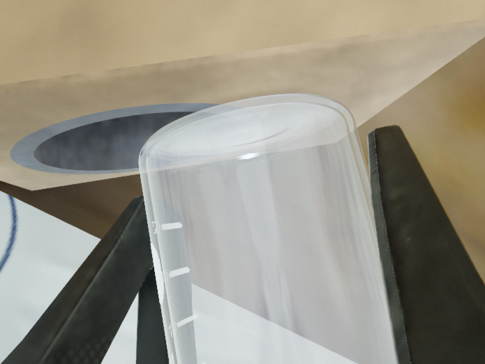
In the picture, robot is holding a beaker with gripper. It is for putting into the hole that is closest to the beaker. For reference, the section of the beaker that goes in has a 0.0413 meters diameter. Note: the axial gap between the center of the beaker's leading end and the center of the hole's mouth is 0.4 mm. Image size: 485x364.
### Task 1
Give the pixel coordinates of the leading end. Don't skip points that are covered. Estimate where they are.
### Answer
(241, 126)
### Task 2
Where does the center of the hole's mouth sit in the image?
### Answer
(145, 146)
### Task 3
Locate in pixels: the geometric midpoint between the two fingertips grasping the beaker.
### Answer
(258, 180)
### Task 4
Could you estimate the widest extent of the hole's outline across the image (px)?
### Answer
213 px
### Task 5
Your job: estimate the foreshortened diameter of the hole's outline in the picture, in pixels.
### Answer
53 px
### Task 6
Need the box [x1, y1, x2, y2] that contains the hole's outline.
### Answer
[34, 111, 245, 170]
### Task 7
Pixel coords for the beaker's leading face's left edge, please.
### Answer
(143, 143)
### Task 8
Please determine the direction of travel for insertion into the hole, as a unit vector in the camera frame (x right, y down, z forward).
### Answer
[-0.17, -0.97, 0.18]
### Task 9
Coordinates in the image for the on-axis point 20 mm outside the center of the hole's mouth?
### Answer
(159, 244)
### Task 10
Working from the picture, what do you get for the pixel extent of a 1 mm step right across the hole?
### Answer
4.9
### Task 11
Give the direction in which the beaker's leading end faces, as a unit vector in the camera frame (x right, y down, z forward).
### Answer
[-0.18, -0.97, 0.18]
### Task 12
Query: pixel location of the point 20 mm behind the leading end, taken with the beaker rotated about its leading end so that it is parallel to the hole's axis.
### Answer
(260, 228)
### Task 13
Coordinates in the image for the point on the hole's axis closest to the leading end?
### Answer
(145, 148)
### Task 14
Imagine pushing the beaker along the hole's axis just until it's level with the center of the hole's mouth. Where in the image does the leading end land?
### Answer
(240, 124)
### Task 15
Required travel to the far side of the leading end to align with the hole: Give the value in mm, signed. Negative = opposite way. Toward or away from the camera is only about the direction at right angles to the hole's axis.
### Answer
5.6
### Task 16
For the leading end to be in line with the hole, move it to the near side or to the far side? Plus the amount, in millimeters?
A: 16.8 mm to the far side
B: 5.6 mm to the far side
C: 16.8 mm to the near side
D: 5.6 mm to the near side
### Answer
B
